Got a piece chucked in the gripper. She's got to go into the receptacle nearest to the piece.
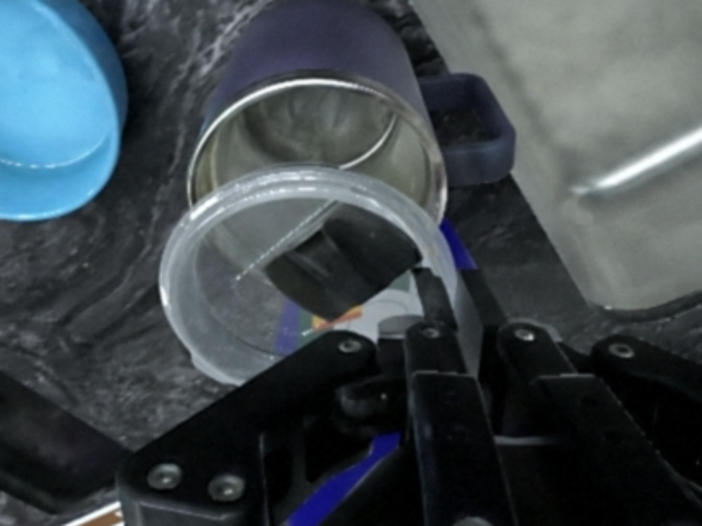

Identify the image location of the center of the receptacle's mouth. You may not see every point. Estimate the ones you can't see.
(316, 204)
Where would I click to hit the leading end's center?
(309, 269)
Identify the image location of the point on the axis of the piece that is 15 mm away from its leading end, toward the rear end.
(308, 300)
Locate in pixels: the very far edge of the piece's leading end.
(306, 354)
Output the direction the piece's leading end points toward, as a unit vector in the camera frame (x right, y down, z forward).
[0.01, -0.60, 0.80]
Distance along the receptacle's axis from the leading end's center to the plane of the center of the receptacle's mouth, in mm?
25.0 mm
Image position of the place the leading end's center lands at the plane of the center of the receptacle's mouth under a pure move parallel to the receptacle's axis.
(311, 224)
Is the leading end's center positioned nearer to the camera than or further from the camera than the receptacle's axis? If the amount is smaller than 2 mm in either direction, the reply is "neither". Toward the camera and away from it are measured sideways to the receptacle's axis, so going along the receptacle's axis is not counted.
Further
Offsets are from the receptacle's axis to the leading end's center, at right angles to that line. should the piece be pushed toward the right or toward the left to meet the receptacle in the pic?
toward the right
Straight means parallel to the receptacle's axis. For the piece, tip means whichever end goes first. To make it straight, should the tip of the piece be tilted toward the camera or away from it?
The tip should be tilted 2° toward the camera.
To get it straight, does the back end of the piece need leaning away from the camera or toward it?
Away from the camera
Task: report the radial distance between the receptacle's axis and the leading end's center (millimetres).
9.0 mm
